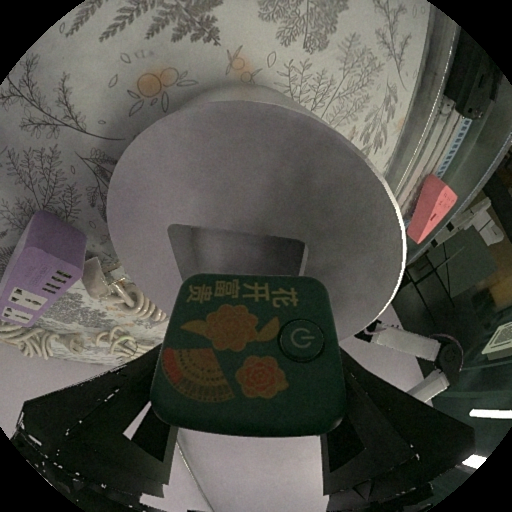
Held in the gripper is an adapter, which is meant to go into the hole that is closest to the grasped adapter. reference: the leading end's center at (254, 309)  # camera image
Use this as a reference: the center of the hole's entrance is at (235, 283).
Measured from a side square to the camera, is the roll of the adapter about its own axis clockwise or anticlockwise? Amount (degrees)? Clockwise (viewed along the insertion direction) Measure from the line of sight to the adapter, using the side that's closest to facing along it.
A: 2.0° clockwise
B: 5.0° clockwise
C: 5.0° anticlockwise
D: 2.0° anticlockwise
D

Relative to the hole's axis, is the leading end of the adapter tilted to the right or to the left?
left

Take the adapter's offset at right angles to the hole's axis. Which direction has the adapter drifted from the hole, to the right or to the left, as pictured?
It has drifted to the right.

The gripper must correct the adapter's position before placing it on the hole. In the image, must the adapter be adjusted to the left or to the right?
To the left

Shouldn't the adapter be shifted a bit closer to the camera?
Yes
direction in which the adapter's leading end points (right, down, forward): [0.04, -0.68, 0.73]
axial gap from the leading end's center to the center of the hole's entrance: 4.8 mm
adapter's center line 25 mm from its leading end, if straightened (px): (241, 356)
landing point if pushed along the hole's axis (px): (256, 301)
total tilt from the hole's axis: 10.0°
